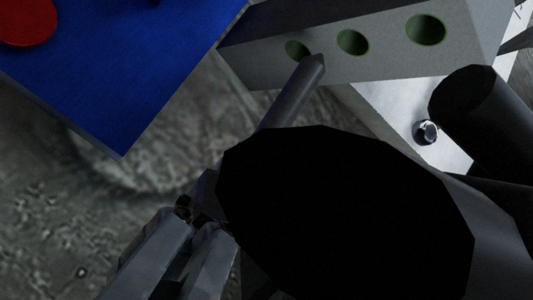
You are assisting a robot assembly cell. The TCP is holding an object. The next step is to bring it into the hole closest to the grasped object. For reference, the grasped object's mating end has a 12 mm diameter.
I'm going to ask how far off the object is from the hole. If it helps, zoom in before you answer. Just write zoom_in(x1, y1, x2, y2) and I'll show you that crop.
zoom_in(220, 0, 380, 160)
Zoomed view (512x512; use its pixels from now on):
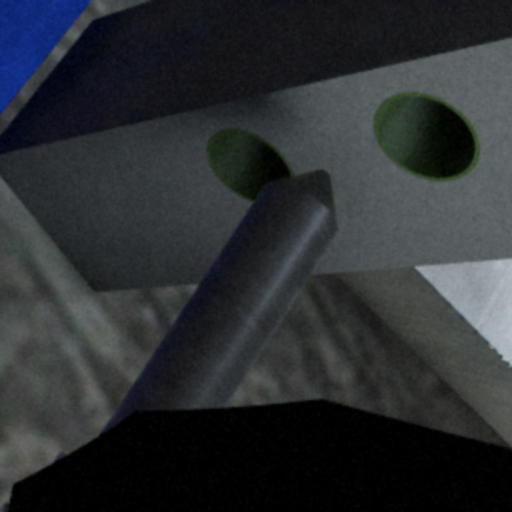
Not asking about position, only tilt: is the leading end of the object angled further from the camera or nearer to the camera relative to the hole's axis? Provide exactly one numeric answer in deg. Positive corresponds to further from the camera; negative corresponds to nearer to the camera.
-13
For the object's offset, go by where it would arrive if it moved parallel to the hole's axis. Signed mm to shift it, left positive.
-9.4 mm
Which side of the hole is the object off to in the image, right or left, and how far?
Left, 9.4 mm
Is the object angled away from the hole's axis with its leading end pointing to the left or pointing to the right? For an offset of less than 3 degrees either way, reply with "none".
none
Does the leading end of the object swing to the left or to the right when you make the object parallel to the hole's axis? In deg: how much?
1 degree left
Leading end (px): (324, 174)
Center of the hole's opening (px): (425, 138)
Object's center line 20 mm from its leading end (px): (248, 289)
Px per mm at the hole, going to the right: 7.1
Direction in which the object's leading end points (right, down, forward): [0.54, -0.83, 0.17]
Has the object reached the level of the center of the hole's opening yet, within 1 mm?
No
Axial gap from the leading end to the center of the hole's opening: 13.0 mm
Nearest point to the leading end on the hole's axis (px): (387, 202)
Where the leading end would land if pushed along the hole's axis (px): (363, 111)
